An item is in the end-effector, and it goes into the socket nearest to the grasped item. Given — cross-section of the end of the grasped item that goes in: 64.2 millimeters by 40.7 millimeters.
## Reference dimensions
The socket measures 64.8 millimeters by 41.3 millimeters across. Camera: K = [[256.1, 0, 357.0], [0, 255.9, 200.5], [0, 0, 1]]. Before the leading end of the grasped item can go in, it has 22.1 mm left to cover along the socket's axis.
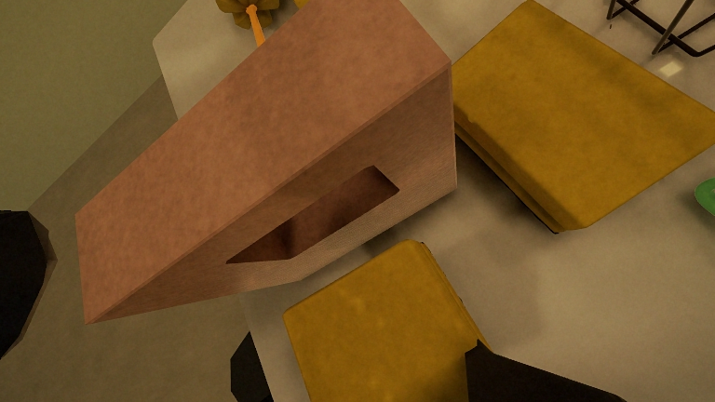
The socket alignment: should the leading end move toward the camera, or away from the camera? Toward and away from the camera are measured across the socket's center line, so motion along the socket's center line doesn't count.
Toward
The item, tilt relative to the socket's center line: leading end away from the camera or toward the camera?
Away
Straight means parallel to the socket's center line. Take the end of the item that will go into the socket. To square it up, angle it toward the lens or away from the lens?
Toward the lens
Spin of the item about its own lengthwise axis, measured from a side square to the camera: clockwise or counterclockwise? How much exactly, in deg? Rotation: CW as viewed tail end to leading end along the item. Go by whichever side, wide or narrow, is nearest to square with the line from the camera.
Counterclockwise, 21°
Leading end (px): (358, 273)
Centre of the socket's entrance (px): (321, 223)
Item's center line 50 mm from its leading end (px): (415, 392)
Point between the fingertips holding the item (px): (414, 380)
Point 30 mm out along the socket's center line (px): (353, 294)
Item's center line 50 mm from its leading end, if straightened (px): (414, 390)
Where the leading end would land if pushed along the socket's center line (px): (338, 231)
